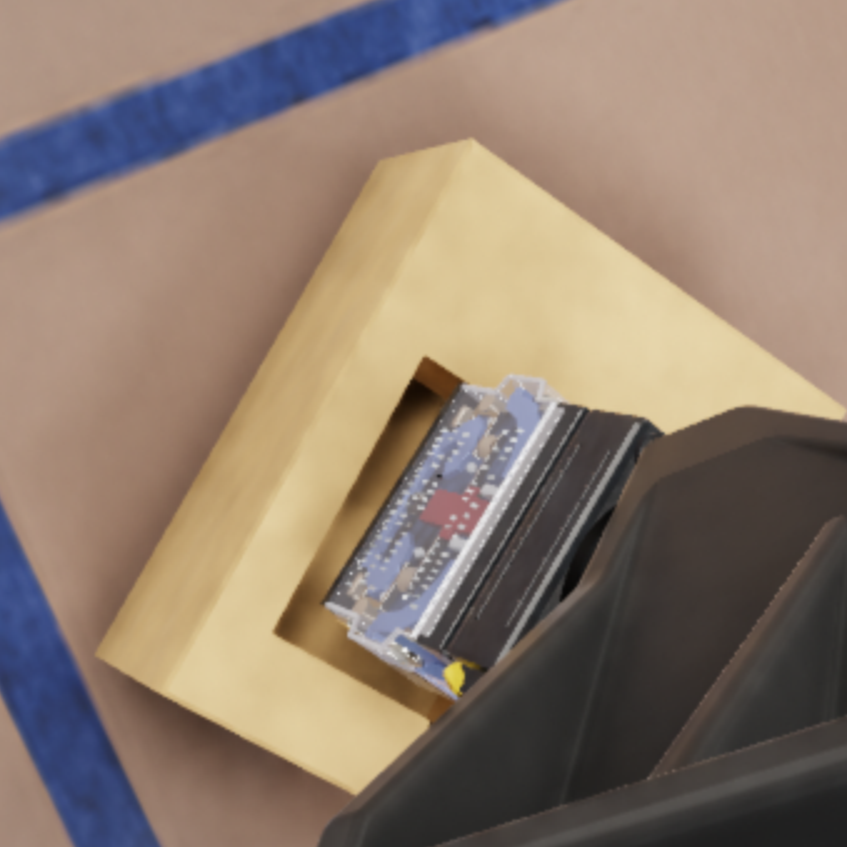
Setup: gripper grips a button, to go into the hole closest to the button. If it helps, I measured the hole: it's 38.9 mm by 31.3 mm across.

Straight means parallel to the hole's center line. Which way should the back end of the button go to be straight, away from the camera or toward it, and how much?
Toward the camera, 6.5 degrees.
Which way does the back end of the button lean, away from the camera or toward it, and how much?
Away from the camera, 6.5 degrees.
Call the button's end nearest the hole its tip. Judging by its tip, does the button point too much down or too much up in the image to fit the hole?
up
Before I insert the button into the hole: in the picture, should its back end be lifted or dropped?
Lifted
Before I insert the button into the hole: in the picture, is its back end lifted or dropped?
Dropped
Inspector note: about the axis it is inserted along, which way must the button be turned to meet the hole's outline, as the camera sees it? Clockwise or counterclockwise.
counterclockwise
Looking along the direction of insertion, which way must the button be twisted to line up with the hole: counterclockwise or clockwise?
counterclockwise
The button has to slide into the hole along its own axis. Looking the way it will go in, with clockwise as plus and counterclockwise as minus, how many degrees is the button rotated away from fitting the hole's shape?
+3.9°
